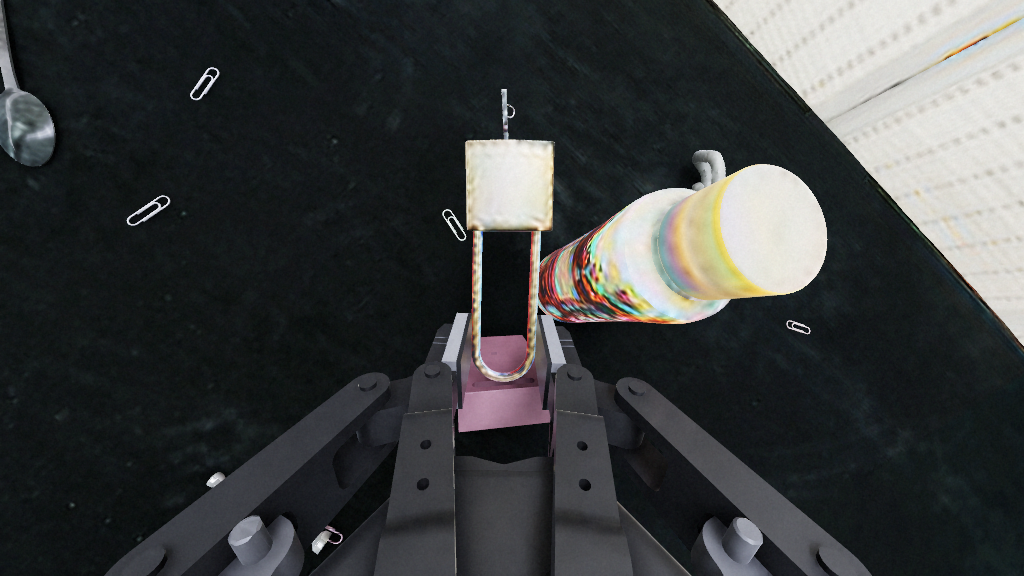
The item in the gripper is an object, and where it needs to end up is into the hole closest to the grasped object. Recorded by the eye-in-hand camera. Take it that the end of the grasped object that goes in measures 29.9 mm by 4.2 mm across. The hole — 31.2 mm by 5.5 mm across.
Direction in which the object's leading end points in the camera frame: [0.00, 0.99, 0.14]
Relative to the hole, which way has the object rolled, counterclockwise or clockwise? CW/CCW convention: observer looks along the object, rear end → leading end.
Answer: Clockwise
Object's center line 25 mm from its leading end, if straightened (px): [503, 330]
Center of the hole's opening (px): [503, 382]
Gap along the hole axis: 3 mm
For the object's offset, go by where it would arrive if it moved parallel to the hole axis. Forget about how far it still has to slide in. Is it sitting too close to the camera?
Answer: Yes
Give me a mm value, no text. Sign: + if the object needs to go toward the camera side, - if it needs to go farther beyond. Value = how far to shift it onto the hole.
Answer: -5
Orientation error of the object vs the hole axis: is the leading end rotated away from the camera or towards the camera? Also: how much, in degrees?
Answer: 2° towards
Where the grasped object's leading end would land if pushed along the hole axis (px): [503, 388]
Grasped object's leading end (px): [503, 381]
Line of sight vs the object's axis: 65°
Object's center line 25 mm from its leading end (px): [503, 330]
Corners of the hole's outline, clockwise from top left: [471, 382], [533, 377], [535, 382], [472, 387]
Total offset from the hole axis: 5 mm
